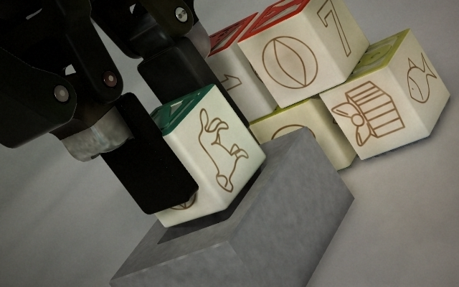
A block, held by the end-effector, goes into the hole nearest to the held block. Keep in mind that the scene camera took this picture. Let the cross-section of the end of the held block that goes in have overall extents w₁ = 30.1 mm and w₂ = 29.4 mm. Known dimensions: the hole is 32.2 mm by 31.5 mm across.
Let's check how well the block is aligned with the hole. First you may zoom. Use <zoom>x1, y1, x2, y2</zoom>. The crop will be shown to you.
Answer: <zoom>100, 10, 350, 260</zoom>
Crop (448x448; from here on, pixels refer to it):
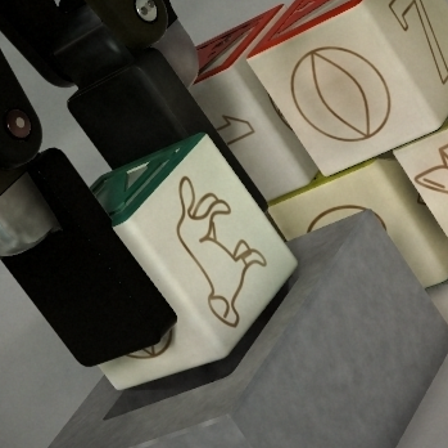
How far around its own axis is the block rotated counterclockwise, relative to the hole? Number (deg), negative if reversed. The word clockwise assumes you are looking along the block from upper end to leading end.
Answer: -5
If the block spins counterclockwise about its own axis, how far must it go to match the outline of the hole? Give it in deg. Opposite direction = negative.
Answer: +5
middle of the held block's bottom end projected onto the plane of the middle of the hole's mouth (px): [210, 330]
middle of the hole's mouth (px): [201, 347]
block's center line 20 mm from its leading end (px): [147, 242]
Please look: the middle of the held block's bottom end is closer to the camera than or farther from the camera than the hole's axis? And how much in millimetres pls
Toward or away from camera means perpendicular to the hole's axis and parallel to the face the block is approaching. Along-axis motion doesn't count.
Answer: 6 mm farther
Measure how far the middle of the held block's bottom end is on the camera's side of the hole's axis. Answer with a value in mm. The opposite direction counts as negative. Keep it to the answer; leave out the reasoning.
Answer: -6
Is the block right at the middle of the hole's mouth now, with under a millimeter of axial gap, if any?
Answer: yes
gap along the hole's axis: 0 mm
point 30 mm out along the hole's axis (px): [107, 214]
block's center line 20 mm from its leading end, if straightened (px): [148, 241]
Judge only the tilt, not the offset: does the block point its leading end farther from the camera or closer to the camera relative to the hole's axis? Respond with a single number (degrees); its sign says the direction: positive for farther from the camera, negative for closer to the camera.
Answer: 0
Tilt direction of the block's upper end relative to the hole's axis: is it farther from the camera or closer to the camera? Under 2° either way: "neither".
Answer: neither
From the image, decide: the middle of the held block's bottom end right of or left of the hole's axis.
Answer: right
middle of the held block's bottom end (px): [209, 328]
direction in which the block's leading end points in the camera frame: [0.55, 0.79, 0.27]
